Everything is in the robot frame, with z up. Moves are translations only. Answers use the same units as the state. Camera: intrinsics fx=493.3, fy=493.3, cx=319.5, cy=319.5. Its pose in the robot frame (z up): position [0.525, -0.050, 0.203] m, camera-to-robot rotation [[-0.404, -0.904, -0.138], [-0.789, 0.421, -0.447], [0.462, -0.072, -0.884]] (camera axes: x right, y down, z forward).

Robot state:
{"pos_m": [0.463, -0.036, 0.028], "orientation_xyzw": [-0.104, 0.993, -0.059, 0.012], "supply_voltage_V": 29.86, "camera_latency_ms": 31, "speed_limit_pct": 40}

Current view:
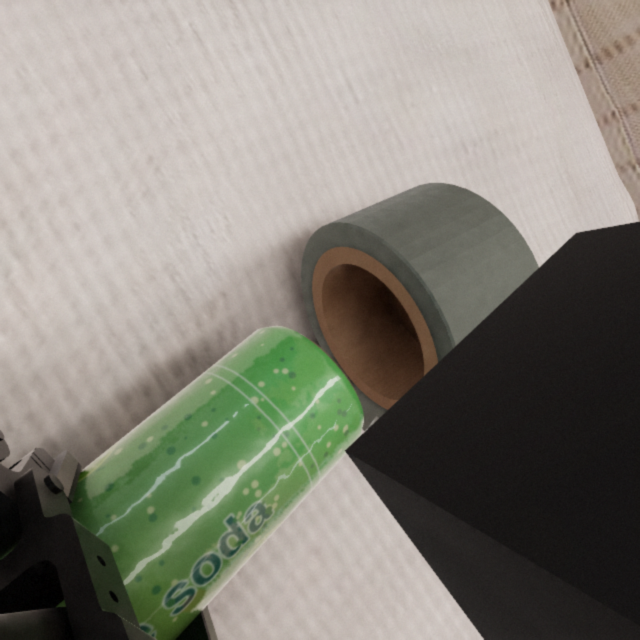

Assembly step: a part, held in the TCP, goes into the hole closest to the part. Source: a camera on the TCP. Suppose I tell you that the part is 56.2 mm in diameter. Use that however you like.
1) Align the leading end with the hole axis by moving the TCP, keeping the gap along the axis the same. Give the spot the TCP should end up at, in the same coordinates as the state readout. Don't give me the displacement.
[0.468, -0.036, 0.032]
